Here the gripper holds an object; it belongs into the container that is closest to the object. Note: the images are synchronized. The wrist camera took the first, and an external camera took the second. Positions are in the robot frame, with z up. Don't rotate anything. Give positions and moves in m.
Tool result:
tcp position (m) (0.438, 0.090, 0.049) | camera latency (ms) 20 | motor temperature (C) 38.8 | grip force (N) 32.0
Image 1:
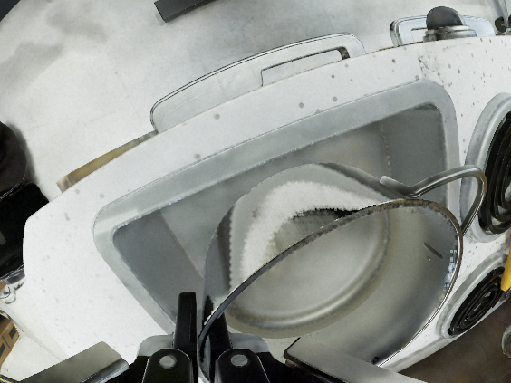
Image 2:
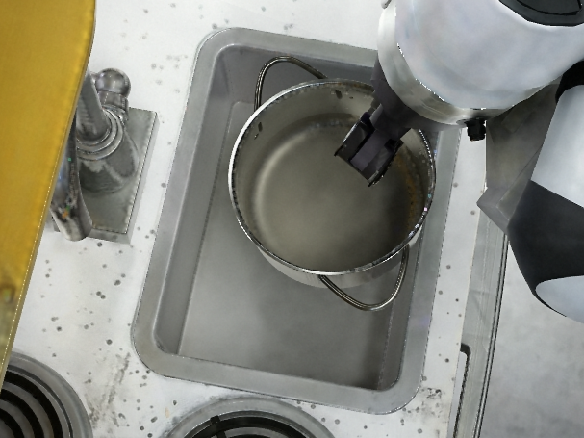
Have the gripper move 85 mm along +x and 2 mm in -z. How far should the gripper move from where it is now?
(0.085, 0.000, -0.002)
